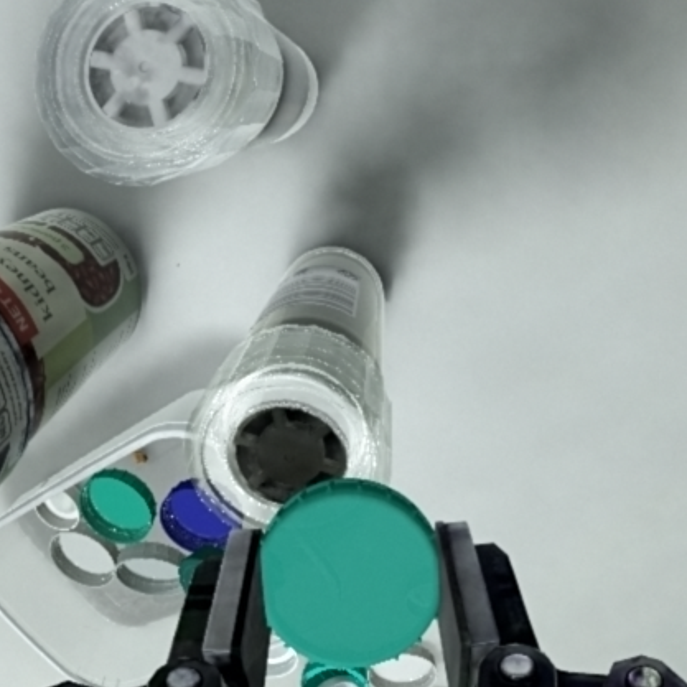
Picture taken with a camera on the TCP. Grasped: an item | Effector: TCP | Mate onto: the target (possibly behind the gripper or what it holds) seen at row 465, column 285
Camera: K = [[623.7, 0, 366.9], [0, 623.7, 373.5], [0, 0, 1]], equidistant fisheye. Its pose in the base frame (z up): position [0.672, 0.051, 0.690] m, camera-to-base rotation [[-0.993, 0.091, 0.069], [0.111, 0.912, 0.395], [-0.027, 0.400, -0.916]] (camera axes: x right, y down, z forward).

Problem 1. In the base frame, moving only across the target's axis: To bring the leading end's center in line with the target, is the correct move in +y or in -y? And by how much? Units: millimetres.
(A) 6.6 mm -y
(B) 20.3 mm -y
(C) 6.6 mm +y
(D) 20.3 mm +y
B

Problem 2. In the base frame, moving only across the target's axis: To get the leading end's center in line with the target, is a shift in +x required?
Yes

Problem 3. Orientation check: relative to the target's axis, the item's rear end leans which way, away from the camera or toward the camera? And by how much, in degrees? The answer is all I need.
Toward, 28°

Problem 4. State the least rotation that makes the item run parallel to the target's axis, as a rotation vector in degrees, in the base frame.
[-28, 5, 0]

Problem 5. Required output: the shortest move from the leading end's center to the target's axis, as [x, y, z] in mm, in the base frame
[12.5, -20.3, 0.0]

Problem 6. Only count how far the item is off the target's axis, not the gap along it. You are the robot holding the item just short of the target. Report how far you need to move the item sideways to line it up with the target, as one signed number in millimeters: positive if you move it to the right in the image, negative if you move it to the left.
-17.6 mm

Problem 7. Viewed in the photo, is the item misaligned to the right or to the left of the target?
Right

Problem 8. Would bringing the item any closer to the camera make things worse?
No

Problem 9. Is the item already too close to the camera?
No

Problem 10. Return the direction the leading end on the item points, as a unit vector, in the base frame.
[0.09, 0.46, -0.88]

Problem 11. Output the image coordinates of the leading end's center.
[350, 570]

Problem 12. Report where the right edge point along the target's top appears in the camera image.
[391, 482]

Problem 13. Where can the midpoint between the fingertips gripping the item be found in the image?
[349, 564]

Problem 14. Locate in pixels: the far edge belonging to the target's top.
[275, 546]

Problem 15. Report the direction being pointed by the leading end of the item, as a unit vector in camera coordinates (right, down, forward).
[-0.01, 0.08, 1.00]

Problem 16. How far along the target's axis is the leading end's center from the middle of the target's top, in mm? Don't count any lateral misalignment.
12.7 mm

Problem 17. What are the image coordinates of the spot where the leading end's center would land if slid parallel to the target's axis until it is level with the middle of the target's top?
[352, 534]
